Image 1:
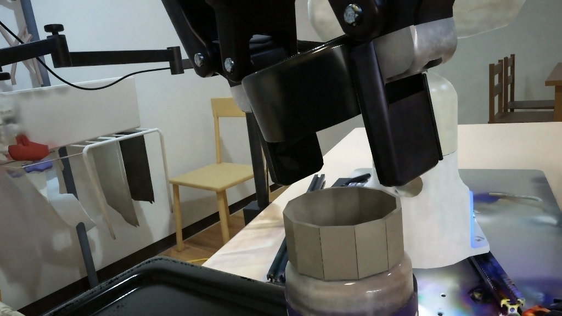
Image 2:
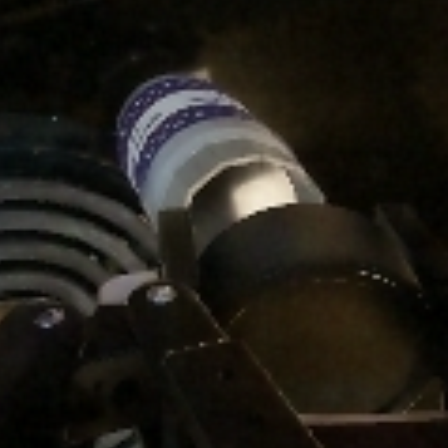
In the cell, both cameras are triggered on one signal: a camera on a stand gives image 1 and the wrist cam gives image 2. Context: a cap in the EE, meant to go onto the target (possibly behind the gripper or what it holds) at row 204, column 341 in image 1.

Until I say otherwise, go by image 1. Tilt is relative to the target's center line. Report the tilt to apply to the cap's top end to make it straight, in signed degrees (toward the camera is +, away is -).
-3°
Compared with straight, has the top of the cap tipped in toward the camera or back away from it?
It has tipped 3 degrees in toward the camera.
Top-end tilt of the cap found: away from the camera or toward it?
The top end is tilted 3° toward the camera.
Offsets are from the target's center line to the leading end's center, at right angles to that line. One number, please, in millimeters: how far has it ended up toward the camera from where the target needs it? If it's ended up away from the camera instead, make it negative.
+2 mm
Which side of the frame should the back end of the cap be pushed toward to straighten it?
Right
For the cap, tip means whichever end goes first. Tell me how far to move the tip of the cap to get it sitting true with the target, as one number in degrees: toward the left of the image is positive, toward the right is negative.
14°
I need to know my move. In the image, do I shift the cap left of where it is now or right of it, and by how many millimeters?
Right of it, 1 mm
